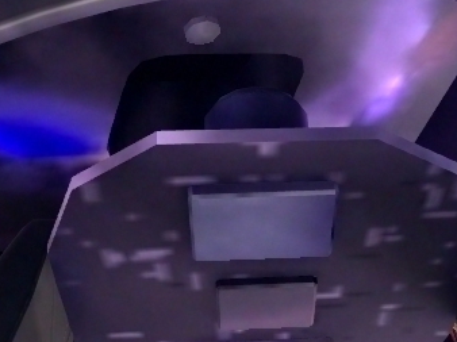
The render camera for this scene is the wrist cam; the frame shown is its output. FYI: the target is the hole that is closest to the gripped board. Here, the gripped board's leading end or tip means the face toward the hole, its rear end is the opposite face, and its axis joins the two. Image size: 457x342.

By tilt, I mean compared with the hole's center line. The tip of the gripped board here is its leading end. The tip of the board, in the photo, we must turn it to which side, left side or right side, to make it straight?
left

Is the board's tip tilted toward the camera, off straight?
No.

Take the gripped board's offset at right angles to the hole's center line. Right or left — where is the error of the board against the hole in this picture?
Right

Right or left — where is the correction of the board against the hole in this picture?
Left
